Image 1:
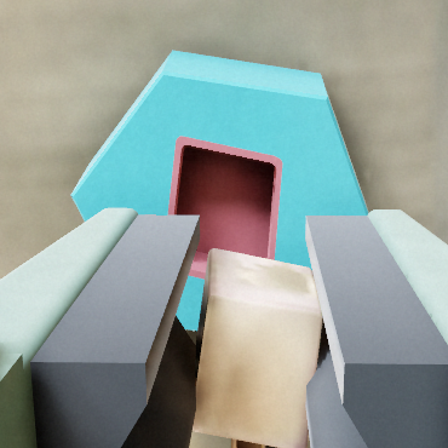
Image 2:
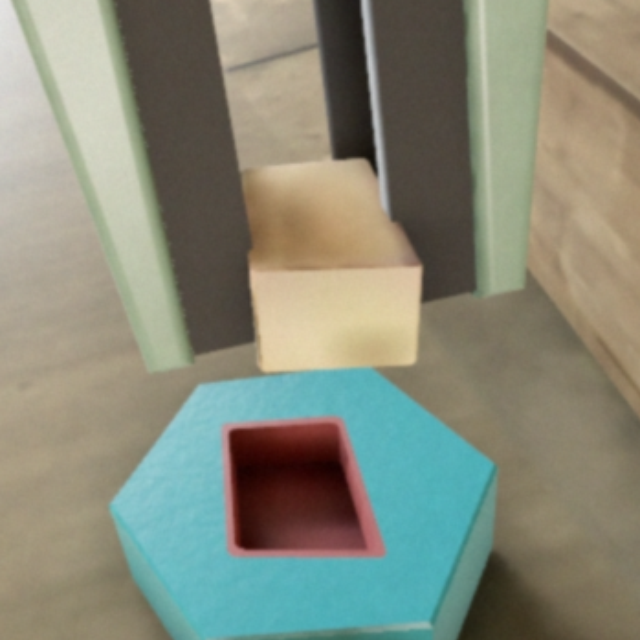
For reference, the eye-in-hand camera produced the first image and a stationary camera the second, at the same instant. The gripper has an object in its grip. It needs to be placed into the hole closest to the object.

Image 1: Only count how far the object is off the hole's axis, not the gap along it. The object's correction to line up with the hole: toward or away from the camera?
Toward

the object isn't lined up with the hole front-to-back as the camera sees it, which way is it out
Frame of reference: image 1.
back, away from the camera

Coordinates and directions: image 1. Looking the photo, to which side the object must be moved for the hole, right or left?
Left
